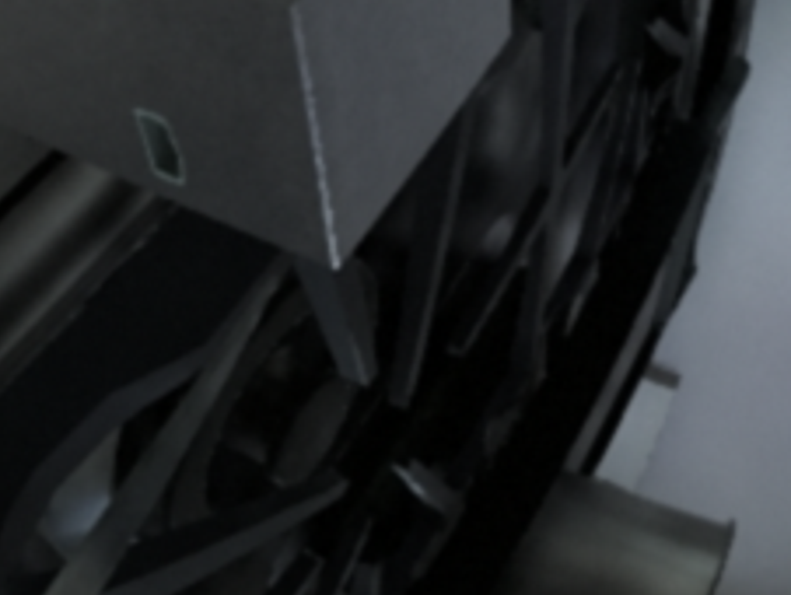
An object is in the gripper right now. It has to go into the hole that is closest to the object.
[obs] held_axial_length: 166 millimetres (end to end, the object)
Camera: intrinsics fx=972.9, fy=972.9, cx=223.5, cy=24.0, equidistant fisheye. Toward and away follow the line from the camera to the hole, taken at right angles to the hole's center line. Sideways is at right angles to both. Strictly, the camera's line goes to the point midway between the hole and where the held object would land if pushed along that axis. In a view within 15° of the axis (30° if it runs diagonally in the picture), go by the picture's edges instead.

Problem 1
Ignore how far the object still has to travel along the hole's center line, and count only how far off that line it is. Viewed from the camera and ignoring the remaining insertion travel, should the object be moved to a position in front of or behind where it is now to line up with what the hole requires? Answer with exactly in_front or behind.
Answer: behind
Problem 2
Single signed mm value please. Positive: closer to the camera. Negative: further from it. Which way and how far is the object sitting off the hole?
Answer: 19
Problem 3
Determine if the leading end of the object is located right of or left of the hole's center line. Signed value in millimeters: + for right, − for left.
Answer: 17
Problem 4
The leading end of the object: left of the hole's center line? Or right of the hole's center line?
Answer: right
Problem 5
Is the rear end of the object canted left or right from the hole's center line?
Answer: right
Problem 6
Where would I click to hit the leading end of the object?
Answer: [275, 276]
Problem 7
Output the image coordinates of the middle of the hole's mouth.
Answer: [162, 148]
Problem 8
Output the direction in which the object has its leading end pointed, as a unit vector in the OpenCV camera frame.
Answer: [0.47, -0.62, 0.63]
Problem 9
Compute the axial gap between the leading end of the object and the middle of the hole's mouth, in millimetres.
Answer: 12 mm
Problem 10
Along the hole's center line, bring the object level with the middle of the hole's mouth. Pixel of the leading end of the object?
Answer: [348, 188]
